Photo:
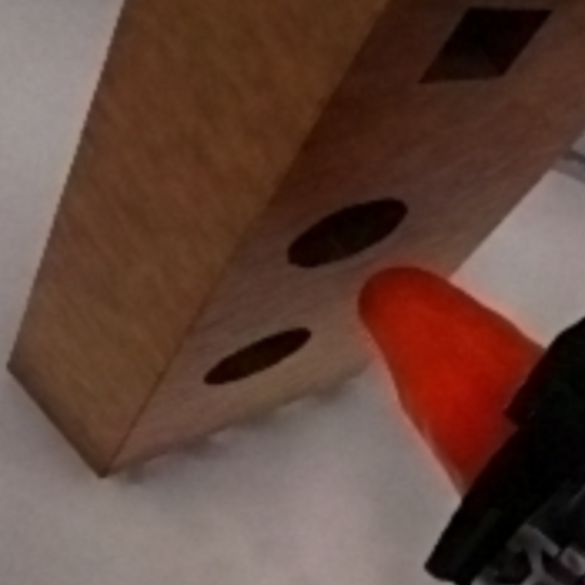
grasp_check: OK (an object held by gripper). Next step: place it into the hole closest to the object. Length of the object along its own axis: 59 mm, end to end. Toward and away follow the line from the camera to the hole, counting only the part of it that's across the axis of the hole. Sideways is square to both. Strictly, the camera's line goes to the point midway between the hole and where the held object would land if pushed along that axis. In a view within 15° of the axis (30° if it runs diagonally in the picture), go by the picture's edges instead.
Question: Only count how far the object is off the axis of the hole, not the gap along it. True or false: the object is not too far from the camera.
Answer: False

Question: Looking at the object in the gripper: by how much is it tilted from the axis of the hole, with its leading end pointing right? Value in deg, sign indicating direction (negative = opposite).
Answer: -7

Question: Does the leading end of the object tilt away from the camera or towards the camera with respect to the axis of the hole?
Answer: away

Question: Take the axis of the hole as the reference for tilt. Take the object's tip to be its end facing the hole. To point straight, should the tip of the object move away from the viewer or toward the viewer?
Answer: toward

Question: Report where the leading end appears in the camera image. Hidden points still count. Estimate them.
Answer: (377, 276)

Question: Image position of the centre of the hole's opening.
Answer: (350, 233)

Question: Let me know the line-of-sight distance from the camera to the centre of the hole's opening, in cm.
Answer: 14.3 cm

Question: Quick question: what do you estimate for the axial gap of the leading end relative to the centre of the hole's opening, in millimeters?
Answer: 6.4 mm

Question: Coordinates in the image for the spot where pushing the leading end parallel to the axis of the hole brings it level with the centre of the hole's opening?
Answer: (351, 241)
